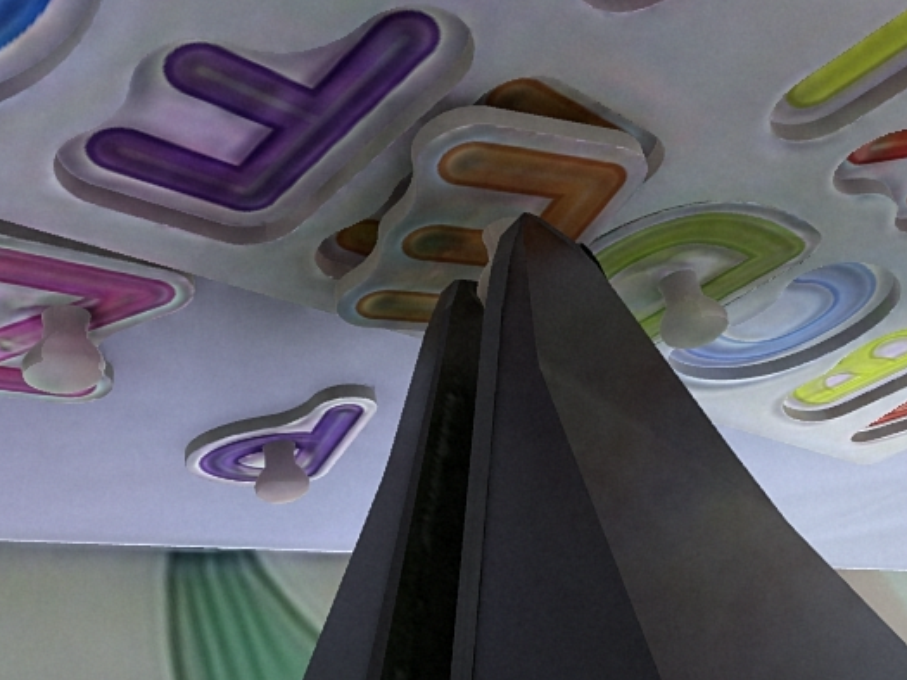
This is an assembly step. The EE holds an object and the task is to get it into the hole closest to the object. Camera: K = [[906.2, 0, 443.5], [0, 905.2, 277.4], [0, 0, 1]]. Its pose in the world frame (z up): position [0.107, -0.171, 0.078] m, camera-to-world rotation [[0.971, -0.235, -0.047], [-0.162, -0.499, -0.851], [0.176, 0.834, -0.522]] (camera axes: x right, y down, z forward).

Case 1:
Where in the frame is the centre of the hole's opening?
(485, 211)
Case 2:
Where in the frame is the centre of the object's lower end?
(476, 229)
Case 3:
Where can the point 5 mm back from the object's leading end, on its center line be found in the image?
(483, 259)
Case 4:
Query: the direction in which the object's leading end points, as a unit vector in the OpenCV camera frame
[-0.17, -0.83, 0.53]
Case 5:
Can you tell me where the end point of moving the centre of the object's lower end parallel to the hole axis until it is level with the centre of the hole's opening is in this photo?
(473, 216)
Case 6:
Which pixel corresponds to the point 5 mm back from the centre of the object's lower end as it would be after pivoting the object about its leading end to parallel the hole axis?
(484, 259)
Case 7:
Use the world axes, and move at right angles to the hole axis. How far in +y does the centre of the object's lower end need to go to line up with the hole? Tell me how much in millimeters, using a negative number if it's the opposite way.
0.4
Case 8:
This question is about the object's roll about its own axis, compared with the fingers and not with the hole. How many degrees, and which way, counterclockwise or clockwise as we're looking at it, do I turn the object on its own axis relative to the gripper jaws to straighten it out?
15.1 degrees clockwise
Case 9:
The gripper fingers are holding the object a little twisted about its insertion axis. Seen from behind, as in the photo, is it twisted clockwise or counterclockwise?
Counterclockwise
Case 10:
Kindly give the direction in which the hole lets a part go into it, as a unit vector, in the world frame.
[0.00, 0.00, -1.00]
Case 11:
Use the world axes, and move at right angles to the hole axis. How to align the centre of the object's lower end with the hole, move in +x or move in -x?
+x
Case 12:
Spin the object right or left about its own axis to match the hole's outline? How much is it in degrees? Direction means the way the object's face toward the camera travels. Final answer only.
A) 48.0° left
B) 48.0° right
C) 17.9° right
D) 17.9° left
C
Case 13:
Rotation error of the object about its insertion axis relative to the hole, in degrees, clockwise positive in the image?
-17.9
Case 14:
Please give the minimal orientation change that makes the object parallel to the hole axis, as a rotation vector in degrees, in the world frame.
[0, 0, 0]
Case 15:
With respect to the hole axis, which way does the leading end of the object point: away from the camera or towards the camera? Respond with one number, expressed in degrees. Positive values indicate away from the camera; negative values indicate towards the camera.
0.4
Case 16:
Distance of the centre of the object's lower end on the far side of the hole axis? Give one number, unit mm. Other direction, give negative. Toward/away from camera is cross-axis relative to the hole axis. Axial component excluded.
0.3
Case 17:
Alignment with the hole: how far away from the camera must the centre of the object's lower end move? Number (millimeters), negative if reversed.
-0.3
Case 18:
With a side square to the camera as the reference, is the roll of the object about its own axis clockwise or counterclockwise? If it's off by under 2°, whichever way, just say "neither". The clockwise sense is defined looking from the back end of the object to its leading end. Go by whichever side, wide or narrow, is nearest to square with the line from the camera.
Clockwise
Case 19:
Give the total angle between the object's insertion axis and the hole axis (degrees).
0.6
